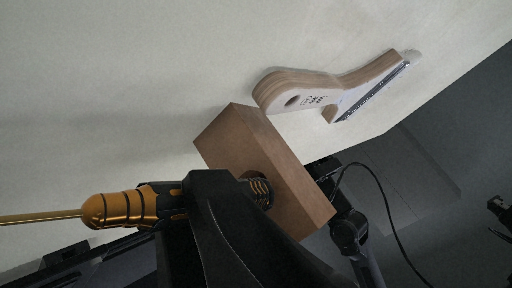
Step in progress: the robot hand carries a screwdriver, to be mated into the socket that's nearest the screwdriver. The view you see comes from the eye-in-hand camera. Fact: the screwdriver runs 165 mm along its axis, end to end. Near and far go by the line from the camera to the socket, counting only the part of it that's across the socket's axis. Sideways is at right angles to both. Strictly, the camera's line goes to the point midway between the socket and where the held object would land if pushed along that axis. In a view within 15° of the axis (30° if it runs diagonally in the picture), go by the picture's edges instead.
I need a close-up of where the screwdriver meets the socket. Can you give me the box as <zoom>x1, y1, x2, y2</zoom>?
<zoom>140, 98, 330, 288</zoom>
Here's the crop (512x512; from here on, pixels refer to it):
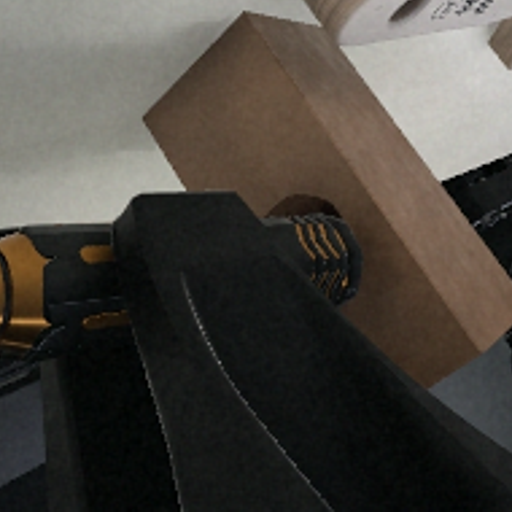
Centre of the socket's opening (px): (305, 249)
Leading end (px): (327, 262)
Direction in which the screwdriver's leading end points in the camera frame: [0.66, 0.07, 0.75]
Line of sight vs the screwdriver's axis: 41 deg
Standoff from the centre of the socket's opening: 8.7 mm
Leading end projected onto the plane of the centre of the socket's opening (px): (346, 255)
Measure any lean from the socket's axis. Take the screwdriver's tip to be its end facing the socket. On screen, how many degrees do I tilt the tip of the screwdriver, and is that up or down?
9°, up
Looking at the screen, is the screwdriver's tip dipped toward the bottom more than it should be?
Yes
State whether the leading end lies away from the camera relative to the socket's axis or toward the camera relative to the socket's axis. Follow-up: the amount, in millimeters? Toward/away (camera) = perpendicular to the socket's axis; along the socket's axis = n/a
Toward, 9.1 mm
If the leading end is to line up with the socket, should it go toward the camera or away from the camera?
Away
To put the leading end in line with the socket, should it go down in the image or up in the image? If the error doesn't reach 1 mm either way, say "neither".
Up
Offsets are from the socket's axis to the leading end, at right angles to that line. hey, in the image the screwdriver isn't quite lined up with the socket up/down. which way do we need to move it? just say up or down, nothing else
up
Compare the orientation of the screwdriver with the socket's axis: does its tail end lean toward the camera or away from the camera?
Away
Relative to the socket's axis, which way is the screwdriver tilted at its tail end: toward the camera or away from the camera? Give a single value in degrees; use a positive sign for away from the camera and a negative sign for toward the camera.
10
